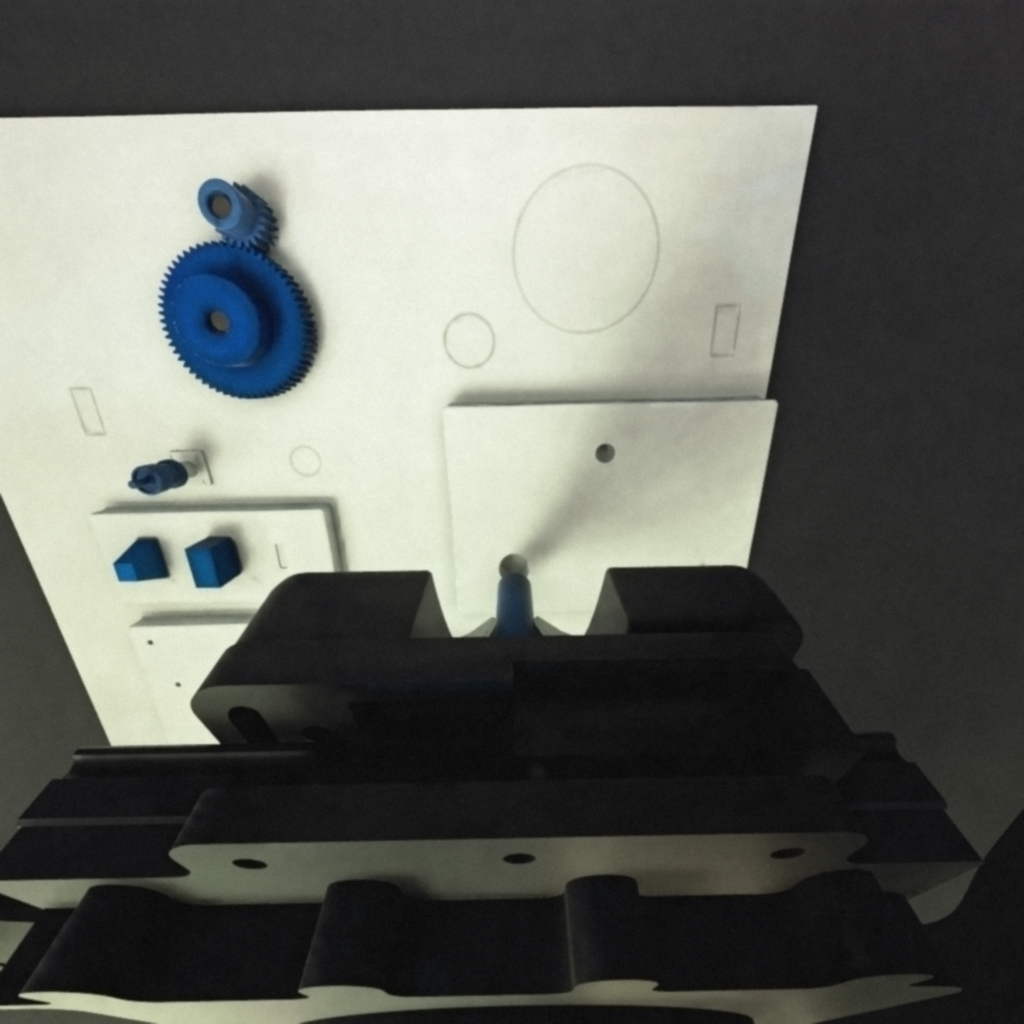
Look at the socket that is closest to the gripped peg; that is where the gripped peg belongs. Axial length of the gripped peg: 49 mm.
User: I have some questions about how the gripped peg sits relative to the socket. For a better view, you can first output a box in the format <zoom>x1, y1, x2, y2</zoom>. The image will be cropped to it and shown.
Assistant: <zoom>460, 510, 590, 640</zoom>
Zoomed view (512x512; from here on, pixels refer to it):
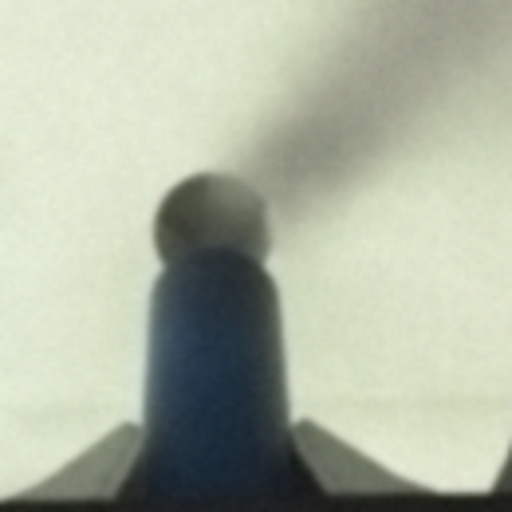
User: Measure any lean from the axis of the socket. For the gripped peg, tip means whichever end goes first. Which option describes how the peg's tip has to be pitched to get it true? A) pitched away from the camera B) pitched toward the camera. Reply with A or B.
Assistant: A
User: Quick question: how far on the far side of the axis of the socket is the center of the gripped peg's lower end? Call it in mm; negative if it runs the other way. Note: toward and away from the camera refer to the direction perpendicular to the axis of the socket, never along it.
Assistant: 1.9
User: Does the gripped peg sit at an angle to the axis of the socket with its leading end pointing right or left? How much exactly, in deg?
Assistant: right, 0.3°
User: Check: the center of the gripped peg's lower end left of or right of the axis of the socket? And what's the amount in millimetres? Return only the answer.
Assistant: right, 0.1 mm
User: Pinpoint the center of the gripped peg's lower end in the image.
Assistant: [214, 303]
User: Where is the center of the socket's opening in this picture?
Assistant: [212, 232]
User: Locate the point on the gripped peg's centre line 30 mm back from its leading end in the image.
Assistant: [217, 454]
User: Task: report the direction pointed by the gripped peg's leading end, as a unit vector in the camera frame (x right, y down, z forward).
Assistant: [0.00, -0.34, 0.94]
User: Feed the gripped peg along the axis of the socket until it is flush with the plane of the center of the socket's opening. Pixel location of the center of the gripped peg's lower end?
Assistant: [213, 245]
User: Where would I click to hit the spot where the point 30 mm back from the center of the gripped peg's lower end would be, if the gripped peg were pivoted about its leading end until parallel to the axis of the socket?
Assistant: [218, 447]
